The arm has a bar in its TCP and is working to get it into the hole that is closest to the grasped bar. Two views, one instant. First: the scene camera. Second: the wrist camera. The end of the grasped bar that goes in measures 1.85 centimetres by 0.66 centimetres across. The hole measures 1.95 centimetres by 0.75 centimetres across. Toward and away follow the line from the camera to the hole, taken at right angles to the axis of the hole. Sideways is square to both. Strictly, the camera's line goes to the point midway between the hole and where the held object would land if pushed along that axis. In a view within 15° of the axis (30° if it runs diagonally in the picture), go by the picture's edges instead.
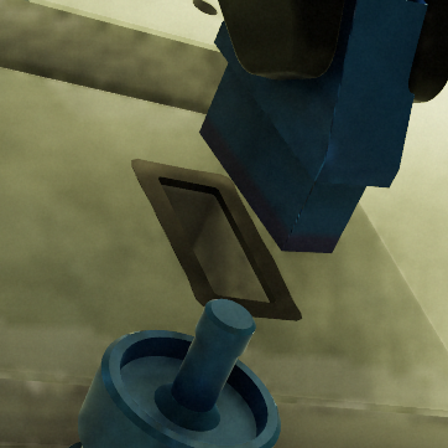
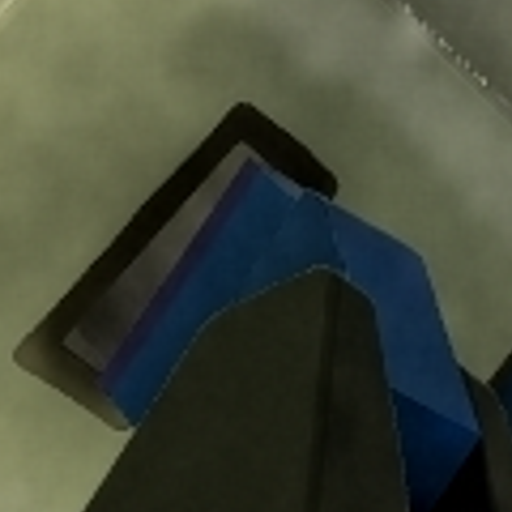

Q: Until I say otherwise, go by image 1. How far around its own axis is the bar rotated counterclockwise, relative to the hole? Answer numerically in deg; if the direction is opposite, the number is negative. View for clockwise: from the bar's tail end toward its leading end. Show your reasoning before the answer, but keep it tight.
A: Across its leading end, its midline runs from [239, 190] to [290, 194]
Matched to the hole, that would run from [237, 187] to [292, 197]
So it's rolled about 9° counterclockwise
Answer: 9

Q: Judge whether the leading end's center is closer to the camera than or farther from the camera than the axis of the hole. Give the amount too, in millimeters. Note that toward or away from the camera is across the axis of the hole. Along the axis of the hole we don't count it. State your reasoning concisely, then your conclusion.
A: Image 1: leading end at [265, 192], hole at [216, 239]
Image 2: leading end at [207, 287], hole at [183, 268]
Let g be the gap along the axis, d the offset away from image 1's camera, and s the offset to the right in image 1
s ≈ 2.5 mm
In image 1 it looks 6.6 mm out along the axis: 0.86 g + 0.5 d = 6.6
In image 2 it looks 0.4 mm across the axis (right is positive): -0.9 d + 0.43 s = 0.4
Solving: g = 7.2 mm, d = 0.7 mm
Answer: Farther, 0.7 mm

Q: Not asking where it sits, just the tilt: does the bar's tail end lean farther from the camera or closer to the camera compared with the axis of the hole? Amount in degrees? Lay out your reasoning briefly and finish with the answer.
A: If it were straight, the bar would be seen about 62° from end-on
It's seen about 61° from end-on
Its tail end leans 62 - 61 = 1° closer to the camera, so its leading end points farther from the camera
Answer: Closer, 1 degree

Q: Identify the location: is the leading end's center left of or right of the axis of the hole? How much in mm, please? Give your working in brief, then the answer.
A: Leading end at [265, 192], hole at [216, 239]
Gap along the axis ≈ 7.2 mm
Pushed straight in, it lands at [239, 246]
Its miss has a component of 24.4 px right
Scale that way ≈ 9.74 px/mm
Offset = 24.4 / 9.74 = 2.5 mm
Answer: Right, 2.5 mm
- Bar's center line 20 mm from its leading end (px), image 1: [344, 22]
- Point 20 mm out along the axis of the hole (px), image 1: [290, 76]
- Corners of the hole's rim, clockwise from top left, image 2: [239, 139], [303, 194], [126, 395], [57, 345]
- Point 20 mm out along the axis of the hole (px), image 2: [303, 402]
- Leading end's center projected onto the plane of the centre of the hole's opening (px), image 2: [167, 242]
